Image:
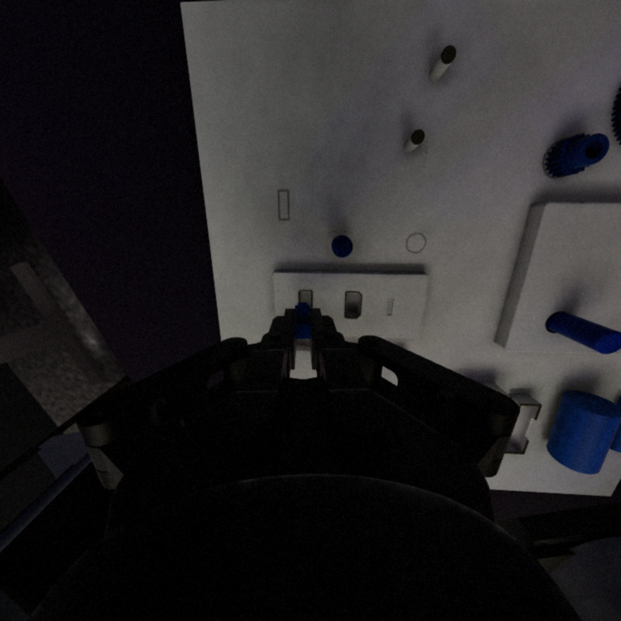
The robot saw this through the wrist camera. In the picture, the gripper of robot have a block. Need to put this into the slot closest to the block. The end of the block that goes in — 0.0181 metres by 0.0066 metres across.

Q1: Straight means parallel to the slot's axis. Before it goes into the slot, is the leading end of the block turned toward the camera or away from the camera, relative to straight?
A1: toward
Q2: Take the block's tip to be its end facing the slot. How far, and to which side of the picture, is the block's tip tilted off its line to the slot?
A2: 6° to the left
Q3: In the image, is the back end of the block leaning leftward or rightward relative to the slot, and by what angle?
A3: Rightward, 6°
